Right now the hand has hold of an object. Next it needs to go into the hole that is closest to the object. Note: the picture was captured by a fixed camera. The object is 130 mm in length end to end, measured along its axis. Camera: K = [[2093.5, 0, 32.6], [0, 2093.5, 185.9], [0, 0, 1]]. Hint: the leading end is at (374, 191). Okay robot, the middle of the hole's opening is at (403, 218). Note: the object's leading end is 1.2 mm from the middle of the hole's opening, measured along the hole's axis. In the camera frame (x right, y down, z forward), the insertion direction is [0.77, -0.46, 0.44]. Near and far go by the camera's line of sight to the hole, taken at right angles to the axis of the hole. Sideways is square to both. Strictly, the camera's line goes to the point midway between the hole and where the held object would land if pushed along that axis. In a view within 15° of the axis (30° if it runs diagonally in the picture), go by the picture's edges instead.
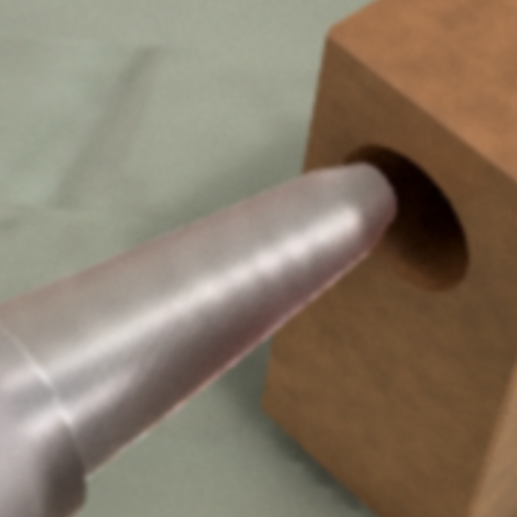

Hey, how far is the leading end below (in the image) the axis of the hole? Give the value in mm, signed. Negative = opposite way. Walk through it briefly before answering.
Leading end at (374, 191), hole at (403, 218)
Gap along the axis ≈ 1.2 mm
Pushed straight in, it lands at (385, 184)
Its miss has a component of 38.6 px toward the top of the picture
Scale that way ≈ 12.89 px/mm
Offset = 38.6 / 12.89 = 3.0 mm
=> -3.0
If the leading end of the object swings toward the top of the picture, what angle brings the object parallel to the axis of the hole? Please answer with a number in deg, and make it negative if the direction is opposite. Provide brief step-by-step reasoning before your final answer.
Leading end at (374, 191)
30 mm back along its center line: (67, 369)
If it were straight, that would be at (81, 387)
The difference has a component of 22.3 px toward the top of the picture
At about 14.04 px/mm, that's 22.3 / 14.04 = 1.6 mm
Its back end leans asin(1.6 / 30) = 3° that way, so its leading end points toward the bottom of the picture
=> 3
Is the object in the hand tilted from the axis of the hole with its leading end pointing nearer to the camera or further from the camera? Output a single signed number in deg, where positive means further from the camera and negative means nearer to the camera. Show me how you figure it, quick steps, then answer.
If it were straight, the object would be seen about 56° from end-on
It's seen about 57° from end-on
Its back end leans 57 - 56 = 1° further from the camera, so its leading end points nearer to the camera
=> -1
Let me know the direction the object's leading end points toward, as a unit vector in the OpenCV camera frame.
[0.80, -0.42, 0.42]
